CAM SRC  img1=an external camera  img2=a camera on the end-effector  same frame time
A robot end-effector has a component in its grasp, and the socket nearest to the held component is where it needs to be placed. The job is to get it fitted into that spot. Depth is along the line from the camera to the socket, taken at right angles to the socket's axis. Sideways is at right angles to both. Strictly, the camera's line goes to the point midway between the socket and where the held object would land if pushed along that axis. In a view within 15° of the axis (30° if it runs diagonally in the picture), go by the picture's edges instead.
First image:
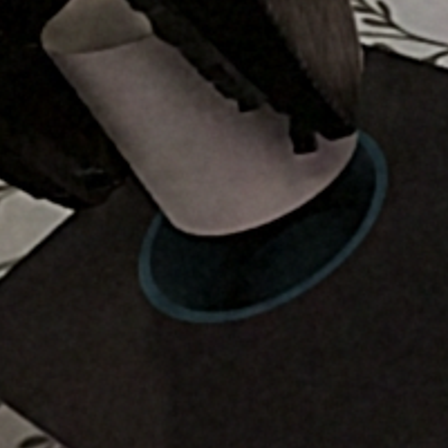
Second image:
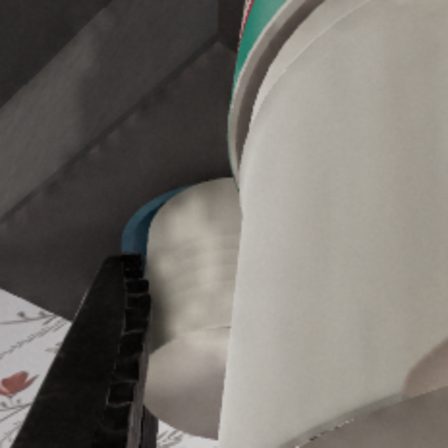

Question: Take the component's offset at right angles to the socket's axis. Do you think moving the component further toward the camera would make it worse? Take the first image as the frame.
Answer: No
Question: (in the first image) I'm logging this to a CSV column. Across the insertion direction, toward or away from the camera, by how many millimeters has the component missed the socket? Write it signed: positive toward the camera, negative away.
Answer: -3.6
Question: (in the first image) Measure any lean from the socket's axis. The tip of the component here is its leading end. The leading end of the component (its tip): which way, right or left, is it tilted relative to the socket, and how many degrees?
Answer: Left, 4°
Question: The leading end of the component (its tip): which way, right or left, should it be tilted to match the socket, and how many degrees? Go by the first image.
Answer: Right, 4°
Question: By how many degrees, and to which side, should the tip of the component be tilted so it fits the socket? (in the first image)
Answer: 4° to the right
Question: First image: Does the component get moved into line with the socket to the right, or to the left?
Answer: left
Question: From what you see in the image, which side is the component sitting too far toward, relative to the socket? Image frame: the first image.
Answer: The right
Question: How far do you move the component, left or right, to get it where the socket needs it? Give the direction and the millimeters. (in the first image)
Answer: 2.7 mm left
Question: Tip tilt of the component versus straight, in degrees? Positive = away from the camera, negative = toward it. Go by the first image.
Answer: -6°
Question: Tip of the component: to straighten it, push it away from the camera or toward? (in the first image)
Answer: Away
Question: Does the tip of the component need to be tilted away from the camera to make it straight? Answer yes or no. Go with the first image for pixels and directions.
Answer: yes
